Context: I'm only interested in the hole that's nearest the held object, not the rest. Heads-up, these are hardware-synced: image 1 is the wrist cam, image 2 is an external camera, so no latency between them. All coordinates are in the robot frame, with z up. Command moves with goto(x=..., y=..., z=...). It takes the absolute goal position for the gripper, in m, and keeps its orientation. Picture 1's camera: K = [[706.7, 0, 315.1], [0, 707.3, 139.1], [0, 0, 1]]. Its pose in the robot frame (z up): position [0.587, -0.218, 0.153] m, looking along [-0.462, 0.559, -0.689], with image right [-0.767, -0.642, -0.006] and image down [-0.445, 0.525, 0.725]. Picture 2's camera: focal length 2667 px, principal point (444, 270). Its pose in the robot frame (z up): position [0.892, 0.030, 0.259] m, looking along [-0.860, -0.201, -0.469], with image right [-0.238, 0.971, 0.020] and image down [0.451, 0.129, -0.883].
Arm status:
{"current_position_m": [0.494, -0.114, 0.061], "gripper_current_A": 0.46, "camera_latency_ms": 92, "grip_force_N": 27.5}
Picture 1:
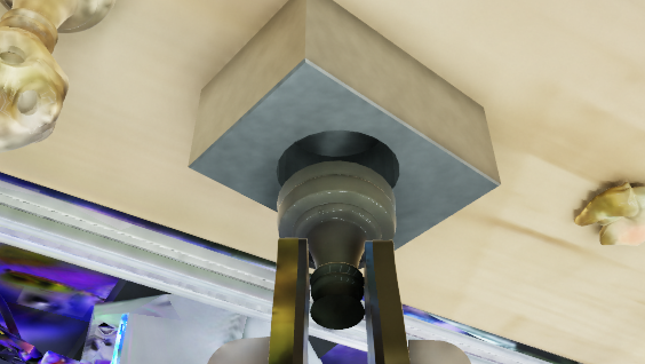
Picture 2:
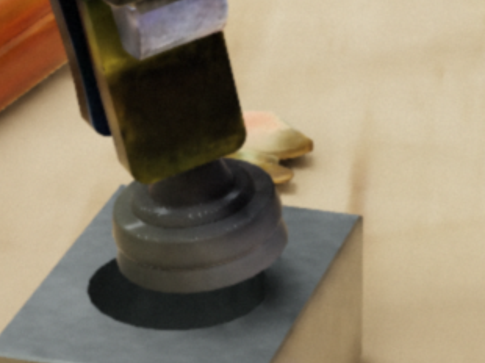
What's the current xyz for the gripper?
[0.494, -0.114, 0.061]
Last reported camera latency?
92 ms
